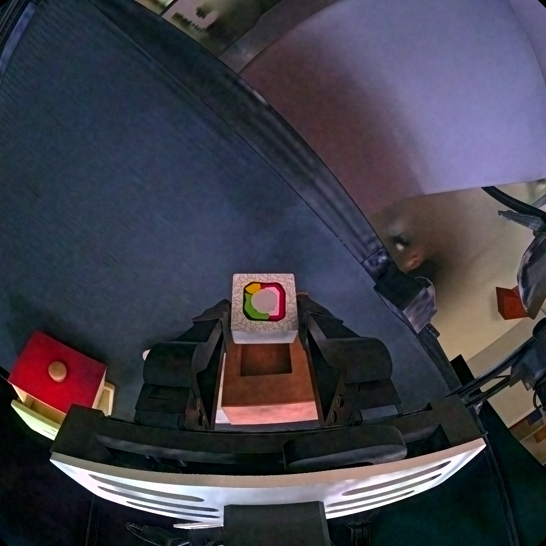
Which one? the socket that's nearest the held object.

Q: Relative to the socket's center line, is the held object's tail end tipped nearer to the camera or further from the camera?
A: nearer

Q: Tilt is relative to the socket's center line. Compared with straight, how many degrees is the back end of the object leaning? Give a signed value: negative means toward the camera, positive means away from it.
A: -20°

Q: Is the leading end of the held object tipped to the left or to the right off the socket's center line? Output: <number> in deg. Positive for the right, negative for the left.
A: -4

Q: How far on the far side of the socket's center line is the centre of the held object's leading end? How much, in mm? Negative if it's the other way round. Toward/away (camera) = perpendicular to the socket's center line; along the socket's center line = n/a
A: +3.8

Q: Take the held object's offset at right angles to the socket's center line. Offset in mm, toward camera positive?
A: -3.8 mm

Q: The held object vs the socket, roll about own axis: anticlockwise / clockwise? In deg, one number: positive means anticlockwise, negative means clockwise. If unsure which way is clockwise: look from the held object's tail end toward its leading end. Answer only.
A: 0

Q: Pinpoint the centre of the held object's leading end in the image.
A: [263, 316]

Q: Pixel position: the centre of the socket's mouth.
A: [263, 352]

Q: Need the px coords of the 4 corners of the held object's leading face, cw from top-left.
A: [235, 291], [290, 291], [294, 343], [233, 344]

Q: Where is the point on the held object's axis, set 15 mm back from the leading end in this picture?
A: [263, 305]

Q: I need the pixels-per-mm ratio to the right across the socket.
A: 1.4

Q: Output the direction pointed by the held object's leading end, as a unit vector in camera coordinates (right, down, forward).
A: [-0.05, 0.56, 0.83]

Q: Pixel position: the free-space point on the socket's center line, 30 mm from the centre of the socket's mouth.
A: [258, 325]

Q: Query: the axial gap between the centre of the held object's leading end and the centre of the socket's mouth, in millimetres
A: 33.6

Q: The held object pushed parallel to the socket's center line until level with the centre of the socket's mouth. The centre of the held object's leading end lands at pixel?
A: [268, 347]

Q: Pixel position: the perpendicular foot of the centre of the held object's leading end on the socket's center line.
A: [258, 321]

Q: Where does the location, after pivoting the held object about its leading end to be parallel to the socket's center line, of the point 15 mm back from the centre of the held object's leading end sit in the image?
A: [260, 299]

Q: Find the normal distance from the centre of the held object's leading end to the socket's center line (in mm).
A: 5.4
